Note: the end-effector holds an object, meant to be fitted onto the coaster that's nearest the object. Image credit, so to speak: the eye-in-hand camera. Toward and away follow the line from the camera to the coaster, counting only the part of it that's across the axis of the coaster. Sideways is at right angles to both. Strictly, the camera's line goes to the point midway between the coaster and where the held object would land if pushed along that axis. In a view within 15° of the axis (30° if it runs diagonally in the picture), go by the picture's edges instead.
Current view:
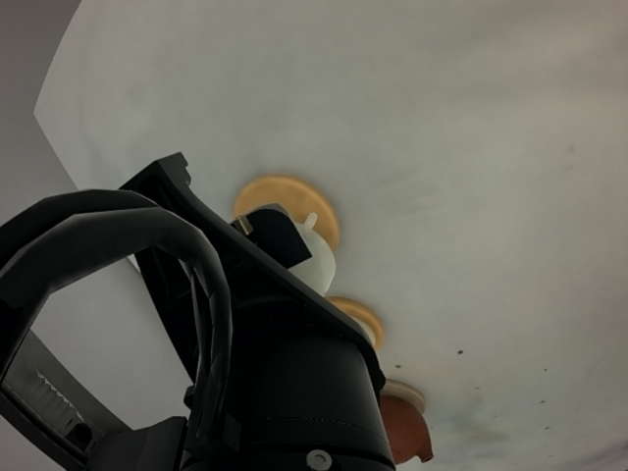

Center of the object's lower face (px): (291, 259)
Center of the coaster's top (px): (281, 230)
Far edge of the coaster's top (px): (262, 264)
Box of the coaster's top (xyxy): [232, 178, 337, 274]
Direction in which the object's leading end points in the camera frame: [0.28, -0.51, 0.82]
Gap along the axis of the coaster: 17.1 mm
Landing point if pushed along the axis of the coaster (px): (300, 243)

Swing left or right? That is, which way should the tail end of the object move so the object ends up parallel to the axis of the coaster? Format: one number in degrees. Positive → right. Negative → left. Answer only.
1

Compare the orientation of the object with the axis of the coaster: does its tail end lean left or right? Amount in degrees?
Left, 1°
